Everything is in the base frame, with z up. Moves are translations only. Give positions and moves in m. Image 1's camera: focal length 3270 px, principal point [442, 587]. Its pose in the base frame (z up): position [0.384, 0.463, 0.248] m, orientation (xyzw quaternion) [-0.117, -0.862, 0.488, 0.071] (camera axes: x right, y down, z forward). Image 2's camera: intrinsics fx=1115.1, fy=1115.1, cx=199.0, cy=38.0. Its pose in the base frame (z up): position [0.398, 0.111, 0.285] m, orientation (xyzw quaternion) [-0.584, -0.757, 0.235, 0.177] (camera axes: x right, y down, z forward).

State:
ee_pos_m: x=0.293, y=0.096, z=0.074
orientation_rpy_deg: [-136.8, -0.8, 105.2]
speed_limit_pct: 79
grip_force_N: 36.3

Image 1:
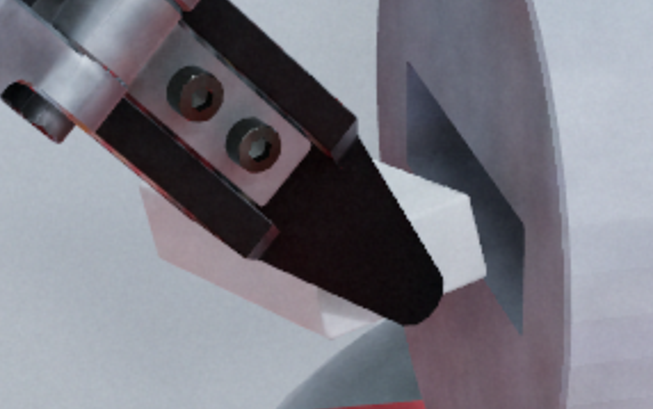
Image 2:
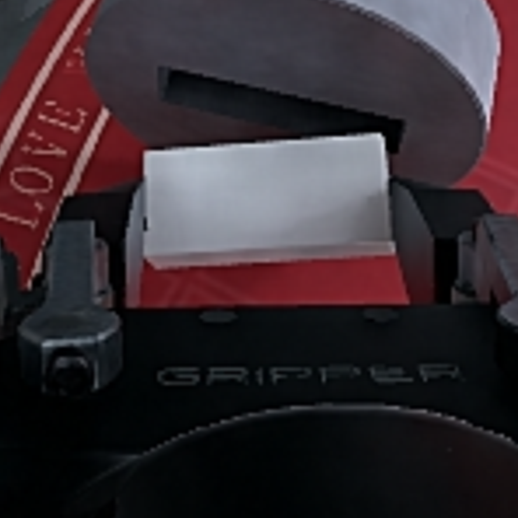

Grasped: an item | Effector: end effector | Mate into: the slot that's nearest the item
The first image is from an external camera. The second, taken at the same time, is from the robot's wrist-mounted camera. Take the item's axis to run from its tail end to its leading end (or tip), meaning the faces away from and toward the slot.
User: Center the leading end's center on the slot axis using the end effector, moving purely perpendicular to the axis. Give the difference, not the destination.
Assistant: x=0.000, y=0.001, z=0.000
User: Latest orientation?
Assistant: [-136.8, -0.8, 105.2]
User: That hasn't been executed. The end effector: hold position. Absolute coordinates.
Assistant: x=0.293, y=0.096, z=0.074
